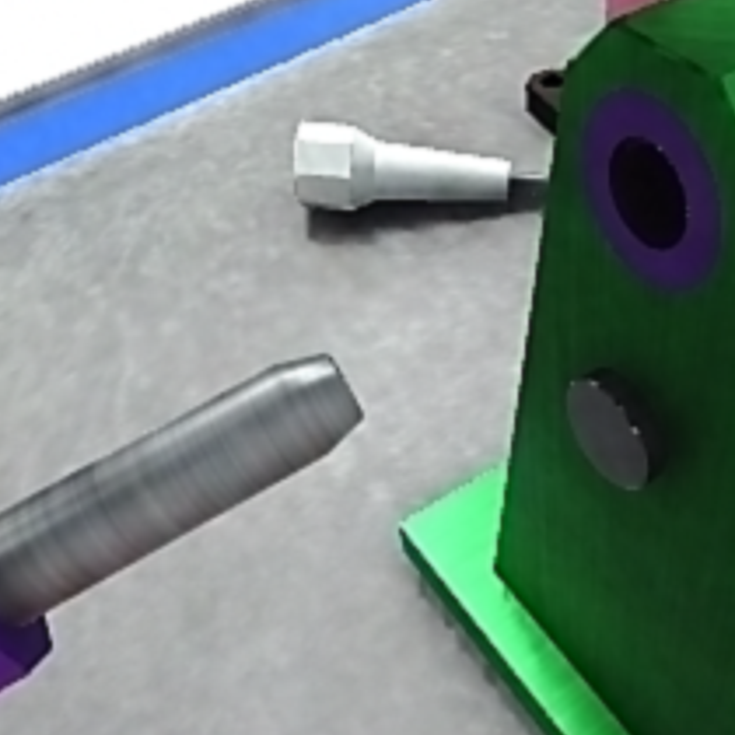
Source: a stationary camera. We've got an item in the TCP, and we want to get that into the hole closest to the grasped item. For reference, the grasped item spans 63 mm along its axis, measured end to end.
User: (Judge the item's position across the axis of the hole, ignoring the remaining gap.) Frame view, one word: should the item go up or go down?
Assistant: up
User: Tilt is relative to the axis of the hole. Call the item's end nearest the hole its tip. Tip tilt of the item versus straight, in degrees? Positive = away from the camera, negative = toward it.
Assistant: -11°
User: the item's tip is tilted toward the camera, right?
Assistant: yes
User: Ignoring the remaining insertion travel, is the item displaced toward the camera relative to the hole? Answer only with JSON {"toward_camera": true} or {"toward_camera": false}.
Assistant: {"toward_camera": false}
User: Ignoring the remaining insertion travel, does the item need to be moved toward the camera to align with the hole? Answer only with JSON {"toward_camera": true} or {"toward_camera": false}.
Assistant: {"toward_camera": true}
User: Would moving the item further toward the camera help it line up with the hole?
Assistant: Yes
